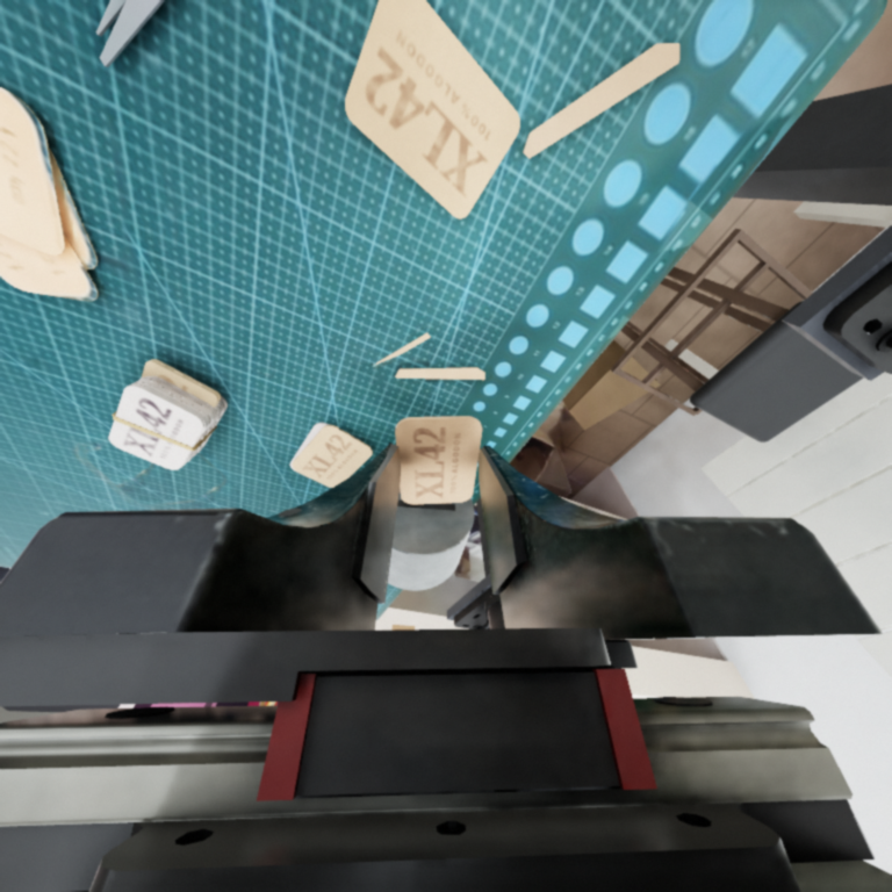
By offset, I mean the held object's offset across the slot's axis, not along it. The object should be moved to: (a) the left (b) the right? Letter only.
a
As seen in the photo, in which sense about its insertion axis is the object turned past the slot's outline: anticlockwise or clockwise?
anticlockwise
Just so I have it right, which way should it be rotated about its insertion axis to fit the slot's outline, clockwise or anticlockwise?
Clockwise
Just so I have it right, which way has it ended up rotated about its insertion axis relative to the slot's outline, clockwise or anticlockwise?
Anticlockwise
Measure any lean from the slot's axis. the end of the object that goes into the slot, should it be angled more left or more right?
left
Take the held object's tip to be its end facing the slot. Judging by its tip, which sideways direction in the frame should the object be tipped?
Left
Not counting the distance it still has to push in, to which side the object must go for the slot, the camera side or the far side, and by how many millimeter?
To the far side, 9.3 mm.
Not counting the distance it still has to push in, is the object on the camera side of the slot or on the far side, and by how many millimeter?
On the camera side, 9.3 mm.
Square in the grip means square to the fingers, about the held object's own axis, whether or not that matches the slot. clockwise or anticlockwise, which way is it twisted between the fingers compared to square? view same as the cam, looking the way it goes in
anticlockwise
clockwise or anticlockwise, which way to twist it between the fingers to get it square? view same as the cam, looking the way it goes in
clockwise
